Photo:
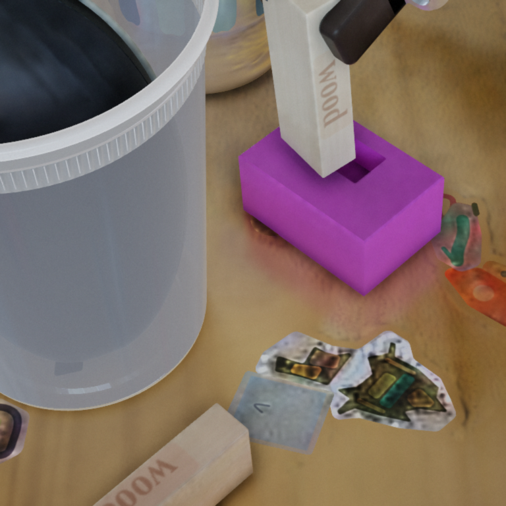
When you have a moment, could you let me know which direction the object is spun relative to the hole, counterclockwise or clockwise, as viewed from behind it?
Clockwise
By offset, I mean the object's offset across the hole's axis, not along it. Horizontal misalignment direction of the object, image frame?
left
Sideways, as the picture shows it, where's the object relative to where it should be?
Too far left
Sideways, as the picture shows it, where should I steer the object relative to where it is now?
Further right
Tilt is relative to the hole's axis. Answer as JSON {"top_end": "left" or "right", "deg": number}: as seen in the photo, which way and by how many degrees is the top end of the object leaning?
{"top_end": "left", "deg": 3}
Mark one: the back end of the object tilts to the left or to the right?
left
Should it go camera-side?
No.
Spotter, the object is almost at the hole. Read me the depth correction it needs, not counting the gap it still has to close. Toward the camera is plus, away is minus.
-4 mm
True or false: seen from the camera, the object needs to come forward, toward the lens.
False
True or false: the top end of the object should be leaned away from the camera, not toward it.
True
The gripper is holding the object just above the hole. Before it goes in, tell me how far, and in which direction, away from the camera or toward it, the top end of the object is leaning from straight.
3 degrees, toward the camera
